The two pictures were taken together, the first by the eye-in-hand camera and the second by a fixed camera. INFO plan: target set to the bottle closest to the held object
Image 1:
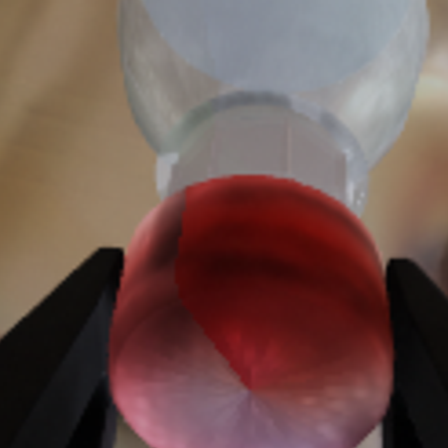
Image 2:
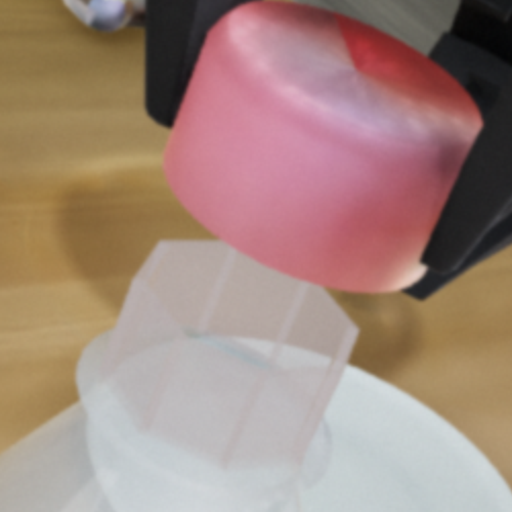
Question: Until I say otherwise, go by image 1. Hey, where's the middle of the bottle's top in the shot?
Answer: (257, 248)
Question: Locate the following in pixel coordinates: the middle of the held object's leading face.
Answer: (254, 281)
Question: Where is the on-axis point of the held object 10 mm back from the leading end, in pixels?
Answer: (252, 341)
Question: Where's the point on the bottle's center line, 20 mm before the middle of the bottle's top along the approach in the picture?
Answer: (250, 360)
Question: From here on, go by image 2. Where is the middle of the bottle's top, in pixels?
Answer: (247, 304)
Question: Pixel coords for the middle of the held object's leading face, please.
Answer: (297, 204)
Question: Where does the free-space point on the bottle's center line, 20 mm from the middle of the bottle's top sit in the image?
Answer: (311, 153)
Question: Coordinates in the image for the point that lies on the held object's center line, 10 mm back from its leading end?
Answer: (332, 127)
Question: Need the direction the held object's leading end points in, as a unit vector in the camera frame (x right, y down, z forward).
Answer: [-0.35, 0.78, 0.52]
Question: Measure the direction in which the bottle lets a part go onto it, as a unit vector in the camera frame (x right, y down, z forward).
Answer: [-0.34, 0.78, 0.52]
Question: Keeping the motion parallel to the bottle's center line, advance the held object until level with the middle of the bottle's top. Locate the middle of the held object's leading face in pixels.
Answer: (262, 288)
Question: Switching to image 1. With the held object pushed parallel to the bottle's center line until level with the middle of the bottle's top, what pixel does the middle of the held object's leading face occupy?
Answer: (257, 221)
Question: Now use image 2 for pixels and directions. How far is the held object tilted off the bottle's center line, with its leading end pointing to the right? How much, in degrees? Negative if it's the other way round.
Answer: -1
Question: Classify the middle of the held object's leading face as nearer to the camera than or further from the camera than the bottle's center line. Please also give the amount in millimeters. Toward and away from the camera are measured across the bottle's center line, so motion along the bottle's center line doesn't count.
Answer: further, 4.6 mm
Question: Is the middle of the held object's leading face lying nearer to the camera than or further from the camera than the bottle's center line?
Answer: further
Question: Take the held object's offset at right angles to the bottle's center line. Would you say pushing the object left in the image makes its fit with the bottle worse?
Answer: No
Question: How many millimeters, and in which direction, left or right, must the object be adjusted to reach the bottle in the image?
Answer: 0.8 mm, left
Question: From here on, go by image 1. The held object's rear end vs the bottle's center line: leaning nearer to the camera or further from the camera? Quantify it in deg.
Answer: 0°
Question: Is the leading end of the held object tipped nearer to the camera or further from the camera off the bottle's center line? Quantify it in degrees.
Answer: 0°
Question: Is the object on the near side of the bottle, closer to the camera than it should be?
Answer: Yes
